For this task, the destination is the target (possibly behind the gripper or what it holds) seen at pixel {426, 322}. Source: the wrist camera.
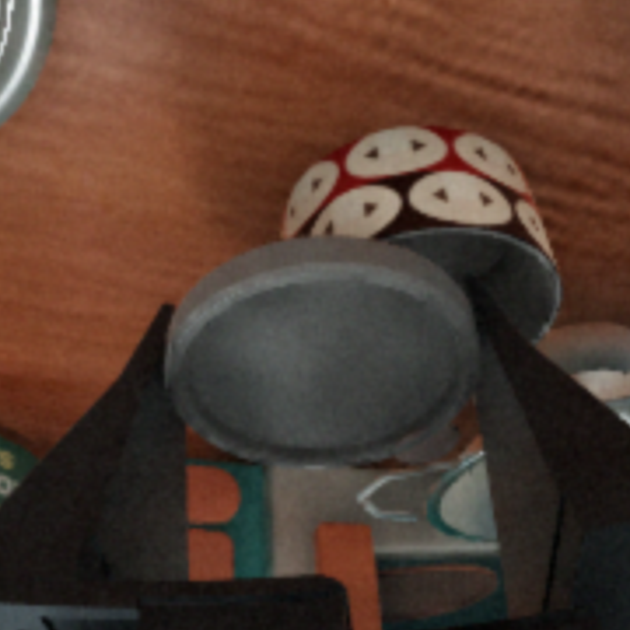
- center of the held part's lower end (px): x=322, y=351
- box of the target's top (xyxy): [285, 225, 562, 395]
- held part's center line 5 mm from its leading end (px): x=323, y=369
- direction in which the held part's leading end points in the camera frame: [-0.05, -0.63, 0.78]
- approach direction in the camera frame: [-0.06, -0.72, 0.69]
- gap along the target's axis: 5.9 mm
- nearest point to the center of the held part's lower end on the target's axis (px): x=430, y=344
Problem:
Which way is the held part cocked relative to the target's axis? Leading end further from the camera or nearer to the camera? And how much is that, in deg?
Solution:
further, 7 deg
